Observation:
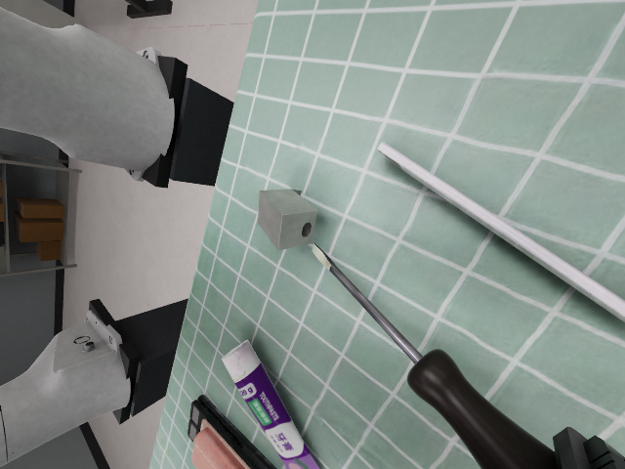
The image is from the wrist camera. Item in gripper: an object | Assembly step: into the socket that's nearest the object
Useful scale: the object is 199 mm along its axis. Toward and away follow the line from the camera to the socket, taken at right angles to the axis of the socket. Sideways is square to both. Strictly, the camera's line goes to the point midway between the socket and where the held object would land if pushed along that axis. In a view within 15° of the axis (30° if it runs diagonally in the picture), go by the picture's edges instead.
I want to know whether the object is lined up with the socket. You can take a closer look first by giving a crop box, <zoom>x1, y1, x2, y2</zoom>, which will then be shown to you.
<zoom>270, 200, 370, 300</zoom>
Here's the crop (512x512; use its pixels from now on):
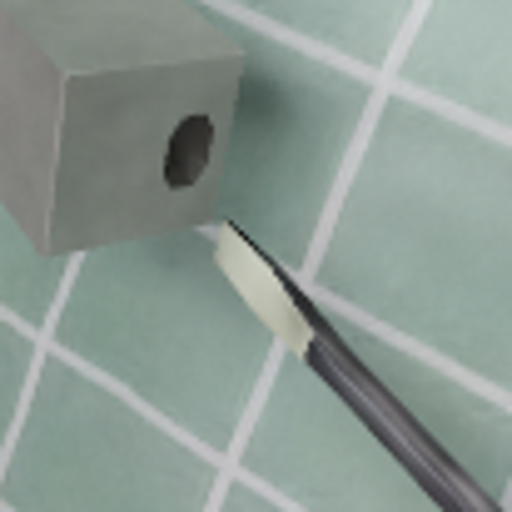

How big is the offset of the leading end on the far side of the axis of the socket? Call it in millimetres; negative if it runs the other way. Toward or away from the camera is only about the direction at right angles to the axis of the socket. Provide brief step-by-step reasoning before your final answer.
Leading end at (220, 239), socket at (188, 151)
Gap along the axis ≈ 10.3 mm
Pushed straight in, it lands at (187, 203)
Its miss has a component of 36.3 px to the far side
Scale that way ≈ 4.37 px/mm
Offset = 36.3 / 4.37 = 8.3 mm
Final answer: 8.3

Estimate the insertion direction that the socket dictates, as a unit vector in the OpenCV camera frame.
[-0.52, -0.52, 0.68]

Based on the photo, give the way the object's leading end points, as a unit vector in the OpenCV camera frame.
[-0.53, -0.53, 0.66]
